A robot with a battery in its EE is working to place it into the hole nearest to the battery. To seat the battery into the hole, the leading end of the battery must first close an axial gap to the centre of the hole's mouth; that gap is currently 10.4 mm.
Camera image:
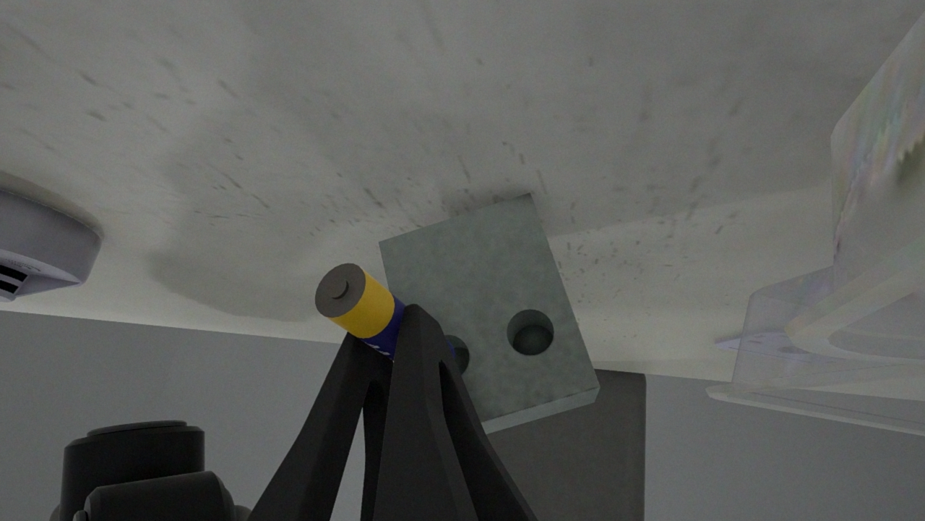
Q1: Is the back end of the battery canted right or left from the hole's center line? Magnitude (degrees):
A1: 13.2 deg left

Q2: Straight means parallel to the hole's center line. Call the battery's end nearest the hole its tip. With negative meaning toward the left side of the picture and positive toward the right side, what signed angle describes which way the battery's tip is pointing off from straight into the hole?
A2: +13.2°

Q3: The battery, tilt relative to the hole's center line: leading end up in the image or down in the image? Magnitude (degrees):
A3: 9.1 deg down

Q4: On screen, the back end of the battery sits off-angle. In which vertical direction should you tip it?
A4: Down

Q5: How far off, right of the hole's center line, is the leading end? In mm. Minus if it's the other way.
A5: -1

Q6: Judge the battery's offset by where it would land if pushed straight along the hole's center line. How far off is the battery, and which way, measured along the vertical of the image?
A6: 2 mm toward the bottom

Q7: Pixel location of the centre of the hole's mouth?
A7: x=446, y=357

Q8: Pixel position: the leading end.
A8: x=434, y=359

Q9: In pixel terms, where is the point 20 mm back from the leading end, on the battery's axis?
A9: x=401, y=335

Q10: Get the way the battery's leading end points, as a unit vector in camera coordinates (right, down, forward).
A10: [0.40, 0.47, 0.79]

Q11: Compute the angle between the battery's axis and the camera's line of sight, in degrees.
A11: 33.0

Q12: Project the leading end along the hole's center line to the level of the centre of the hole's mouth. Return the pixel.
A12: x=442, y=365
